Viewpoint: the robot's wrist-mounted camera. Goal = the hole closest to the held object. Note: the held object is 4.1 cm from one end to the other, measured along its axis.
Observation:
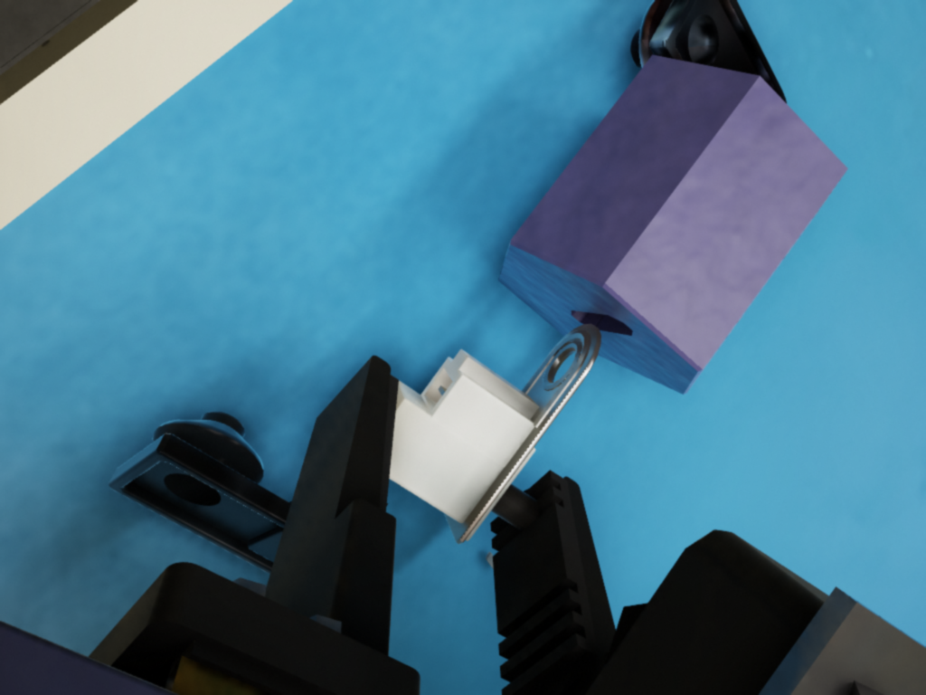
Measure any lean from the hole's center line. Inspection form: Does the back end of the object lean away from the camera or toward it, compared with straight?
The back end leans 9° away from the camera.
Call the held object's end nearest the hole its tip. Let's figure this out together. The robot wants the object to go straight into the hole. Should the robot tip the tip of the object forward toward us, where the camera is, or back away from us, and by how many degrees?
Back away from us, 9 degrees.
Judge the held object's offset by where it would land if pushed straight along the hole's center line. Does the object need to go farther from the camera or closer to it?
Closer to the camera, by 2.6 mm.
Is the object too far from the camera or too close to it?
Too far from the camera, by 2.6 mm.
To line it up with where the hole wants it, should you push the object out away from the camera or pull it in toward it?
Pull in
